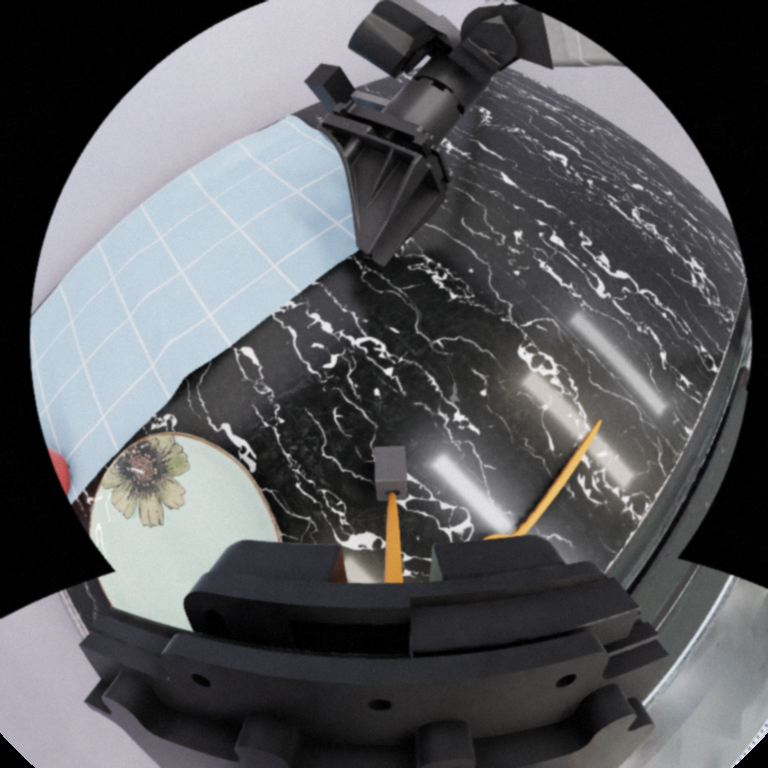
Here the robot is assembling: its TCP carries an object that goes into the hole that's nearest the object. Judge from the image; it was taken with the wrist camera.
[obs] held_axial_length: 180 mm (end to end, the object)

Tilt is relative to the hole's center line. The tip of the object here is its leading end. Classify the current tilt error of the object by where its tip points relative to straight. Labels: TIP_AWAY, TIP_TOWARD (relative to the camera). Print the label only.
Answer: TIP_AWAY

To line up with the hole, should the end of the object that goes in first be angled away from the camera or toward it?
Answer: toward
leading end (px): (392, 493)
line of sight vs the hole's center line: 65.9 degrees
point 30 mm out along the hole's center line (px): (394, 536)
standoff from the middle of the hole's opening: 0.9 mm
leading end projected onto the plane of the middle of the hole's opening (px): (392, 492)
